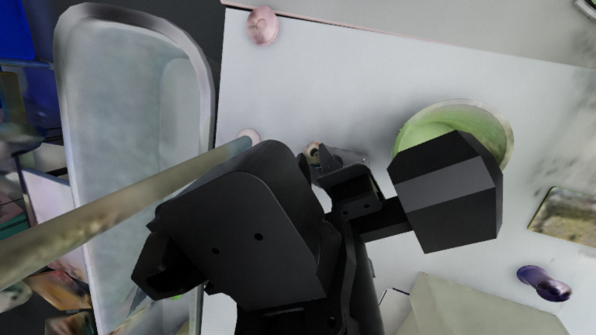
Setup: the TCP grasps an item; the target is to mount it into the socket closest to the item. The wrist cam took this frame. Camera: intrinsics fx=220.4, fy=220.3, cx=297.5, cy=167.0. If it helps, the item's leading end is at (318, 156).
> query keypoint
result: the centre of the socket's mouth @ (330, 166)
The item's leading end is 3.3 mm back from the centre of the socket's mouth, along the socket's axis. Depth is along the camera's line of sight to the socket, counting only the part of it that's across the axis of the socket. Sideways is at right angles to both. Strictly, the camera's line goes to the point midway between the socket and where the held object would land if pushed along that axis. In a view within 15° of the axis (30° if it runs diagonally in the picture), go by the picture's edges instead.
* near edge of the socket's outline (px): (339, 173)
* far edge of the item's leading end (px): (311, 150)
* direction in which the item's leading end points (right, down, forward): [0.52, 0.24, 0.82]
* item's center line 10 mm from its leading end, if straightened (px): (313, 152)
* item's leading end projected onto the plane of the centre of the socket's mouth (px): (320, 157)
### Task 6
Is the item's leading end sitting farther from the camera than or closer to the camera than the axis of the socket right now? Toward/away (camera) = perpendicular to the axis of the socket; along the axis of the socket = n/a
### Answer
farther
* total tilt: 7°
